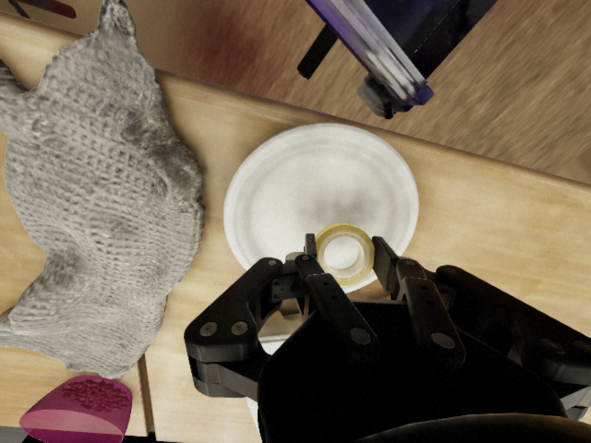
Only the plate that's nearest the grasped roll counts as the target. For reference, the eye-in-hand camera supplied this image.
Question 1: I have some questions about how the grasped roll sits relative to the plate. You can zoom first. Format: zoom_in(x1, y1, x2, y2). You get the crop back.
zoom_in(100, 10, 450, 360)
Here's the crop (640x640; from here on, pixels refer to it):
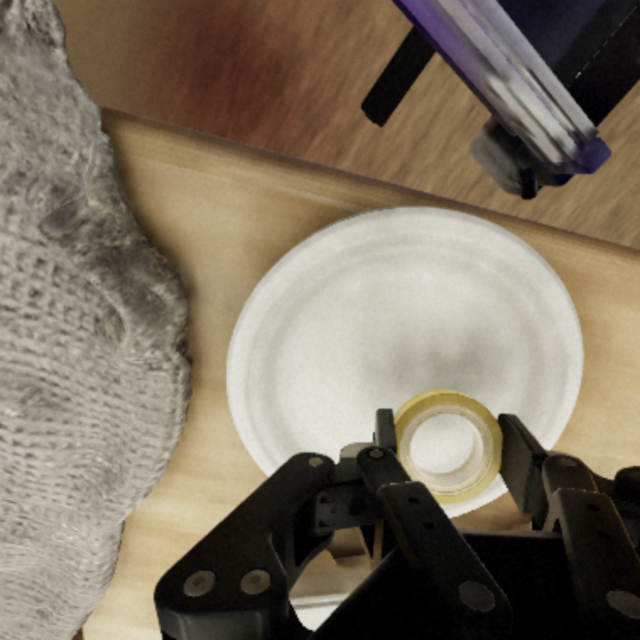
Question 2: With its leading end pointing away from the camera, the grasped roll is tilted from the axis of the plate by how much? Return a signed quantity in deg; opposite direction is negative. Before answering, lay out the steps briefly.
If it were straight, the grasped roll would be seen about 38° from end-on
It's seen about 18° from end-on
Its back end leans 38 - 18 = 20° toward the camera, so its leading end points away from the camera
Answer: 20
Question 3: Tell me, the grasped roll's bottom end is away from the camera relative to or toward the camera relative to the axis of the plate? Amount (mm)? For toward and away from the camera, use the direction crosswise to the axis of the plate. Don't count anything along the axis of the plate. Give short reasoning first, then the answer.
Leading end at (439, 441), plate at (405, 402)
Gap along the axis ≈ 10.1 mm
Pushed straight in, it lands at (435, 427)
Its miss has a component of 32.5 px away from the camera
Scale that way ≈ 1.9 px/mm
Offset = 32.5 / 1.9 = 17.1 mm
Answer: Away, 17.1 mm
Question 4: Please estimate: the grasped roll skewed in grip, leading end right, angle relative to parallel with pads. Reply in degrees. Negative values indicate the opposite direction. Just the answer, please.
0
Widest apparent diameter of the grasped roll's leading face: 106 px
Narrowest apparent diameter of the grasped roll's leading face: 102 px
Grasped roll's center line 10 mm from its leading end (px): (444, 447)
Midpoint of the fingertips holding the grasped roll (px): (442, 430)
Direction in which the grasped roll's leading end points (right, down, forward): [0.02, -0.12, 0.99]
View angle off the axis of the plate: 31 degrees
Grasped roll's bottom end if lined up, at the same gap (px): (408, 414)
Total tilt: 21 degrees
